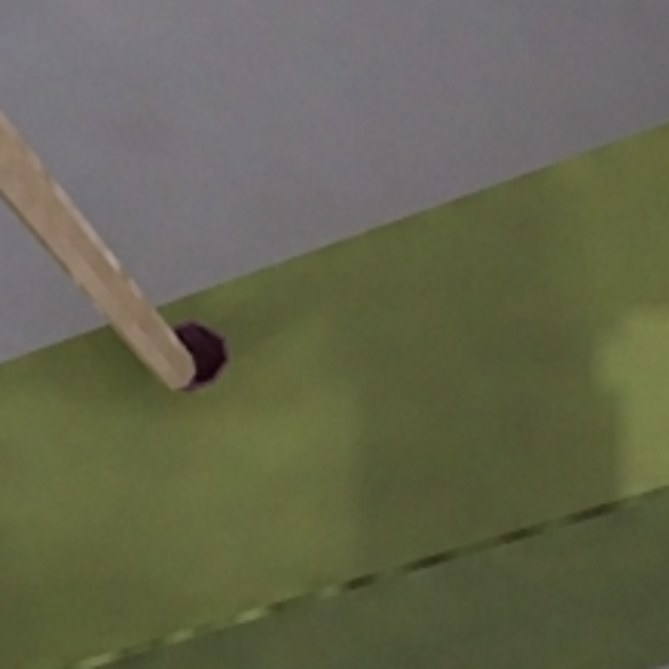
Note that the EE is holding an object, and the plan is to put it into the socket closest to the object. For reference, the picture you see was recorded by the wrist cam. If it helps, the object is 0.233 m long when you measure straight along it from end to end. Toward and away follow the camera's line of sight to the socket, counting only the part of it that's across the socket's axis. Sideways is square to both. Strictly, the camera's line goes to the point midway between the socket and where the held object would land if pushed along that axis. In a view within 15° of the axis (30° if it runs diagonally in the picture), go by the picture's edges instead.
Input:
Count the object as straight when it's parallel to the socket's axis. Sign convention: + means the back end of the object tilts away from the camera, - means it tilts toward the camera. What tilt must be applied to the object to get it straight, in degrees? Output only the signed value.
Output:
+9

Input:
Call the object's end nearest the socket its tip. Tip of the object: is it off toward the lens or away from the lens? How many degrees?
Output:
Away from the lens, 9°

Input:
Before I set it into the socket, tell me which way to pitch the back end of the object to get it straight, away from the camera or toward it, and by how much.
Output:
Away from the camera by 9°

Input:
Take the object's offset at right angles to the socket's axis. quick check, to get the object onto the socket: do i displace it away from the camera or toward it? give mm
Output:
away from the camera, 0.8 mm

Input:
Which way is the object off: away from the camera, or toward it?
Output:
toward

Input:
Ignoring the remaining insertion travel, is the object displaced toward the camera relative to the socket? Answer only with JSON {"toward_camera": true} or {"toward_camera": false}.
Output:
{"toward_camera": true}

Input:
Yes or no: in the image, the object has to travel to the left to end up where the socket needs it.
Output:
No
